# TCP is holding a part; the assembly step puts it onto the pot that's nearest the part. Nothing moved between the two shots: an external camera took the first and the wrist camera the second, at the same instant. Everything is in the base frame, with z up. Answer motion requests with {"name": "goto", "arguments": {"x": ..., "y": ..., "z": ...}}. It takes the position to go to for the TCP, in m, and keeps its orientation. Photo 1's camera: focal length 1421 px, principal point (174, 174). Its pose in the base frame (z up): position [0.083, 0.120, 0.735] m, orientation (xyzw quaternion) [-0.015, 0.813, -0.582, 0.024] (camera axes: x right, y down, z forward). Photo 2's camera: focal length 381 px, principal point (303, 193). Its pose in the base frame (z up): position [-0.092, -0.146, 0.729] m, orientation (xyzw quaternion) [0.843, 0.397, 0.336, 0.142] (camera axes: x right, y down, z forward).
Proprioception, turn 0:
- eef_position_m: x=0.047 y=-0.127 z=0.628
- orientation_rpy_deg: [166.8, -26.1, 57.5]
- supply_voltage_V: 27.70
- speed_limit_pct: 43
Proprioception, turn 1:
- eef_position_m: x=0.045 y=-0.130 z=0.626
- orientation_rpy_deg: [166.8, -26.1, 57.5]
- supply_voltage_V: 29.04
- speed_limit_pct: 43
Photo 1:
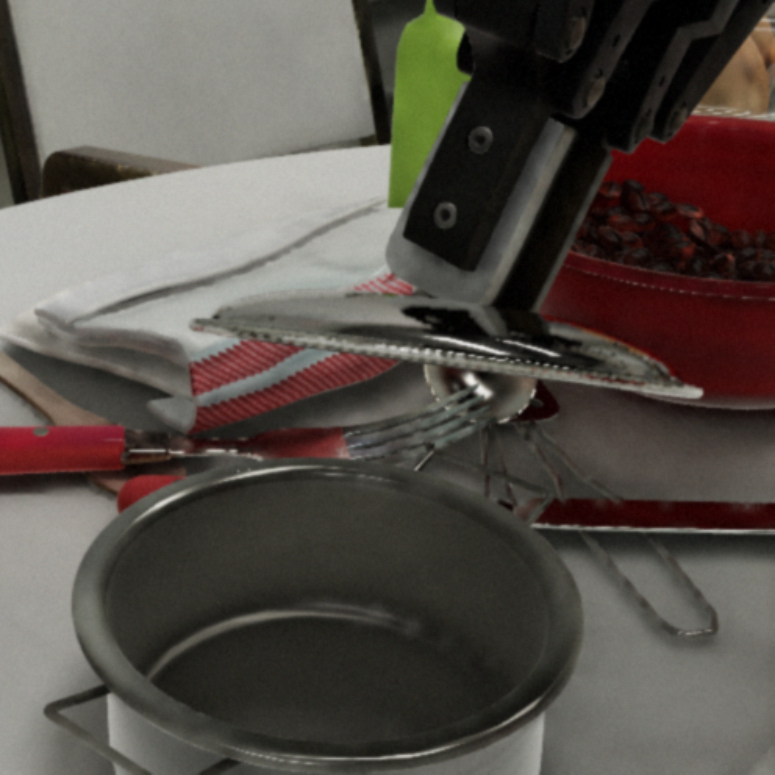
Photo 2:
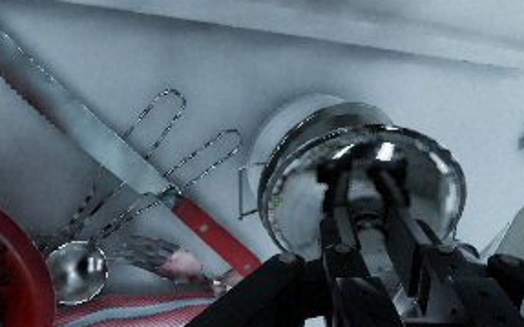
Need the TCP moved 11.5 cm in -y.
{"name": "goto", "arguments": {"x": 0.045, "y": -0.245, "z": 0.626}}

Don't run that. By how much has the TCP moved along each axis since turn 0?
x=-0.002 y=-0.003 z=-0.002
